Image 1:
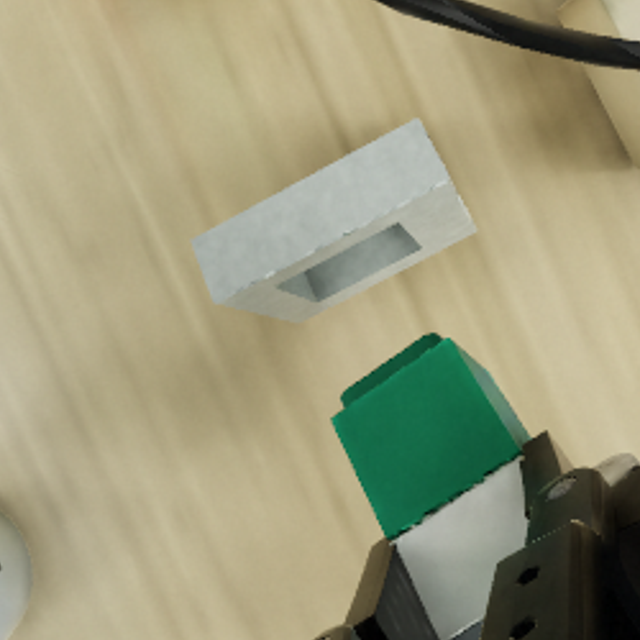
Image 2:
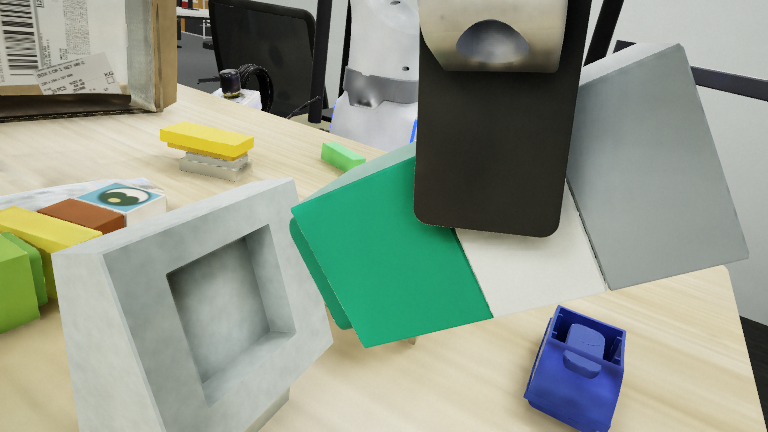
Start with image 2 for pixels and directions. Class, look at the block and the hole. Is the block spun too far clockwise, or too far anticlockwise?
anticlockwise

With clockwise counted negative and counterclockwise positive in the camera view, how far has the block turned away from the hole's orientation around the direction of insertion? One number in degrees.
+3°

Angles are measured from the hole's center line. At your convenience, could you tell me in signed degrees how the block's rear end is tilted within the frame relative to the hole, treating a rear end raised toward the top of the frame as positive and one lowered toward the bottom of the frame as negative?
+16°

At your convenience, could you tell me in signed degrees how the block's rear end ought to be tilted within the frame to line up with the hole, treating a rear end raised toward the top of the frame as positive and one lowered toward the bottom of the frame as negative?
-16°

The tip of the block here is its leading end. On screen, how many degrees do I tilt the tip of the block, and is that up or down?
16°, up

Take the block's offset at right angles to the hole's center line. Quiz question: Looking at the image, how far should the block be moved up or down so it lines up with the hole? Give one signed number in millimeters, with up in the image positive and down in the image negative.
-13.5 mm

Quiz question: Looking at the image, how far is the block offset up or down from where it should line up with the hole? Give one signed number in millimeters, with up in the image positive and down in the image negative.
+13.5 mm

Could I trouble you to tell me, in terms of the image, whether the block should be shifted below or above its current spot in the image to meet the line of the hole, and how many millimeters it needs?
Below, 13.5 mm

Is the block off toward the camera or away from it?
toward

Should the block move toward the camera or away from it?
away
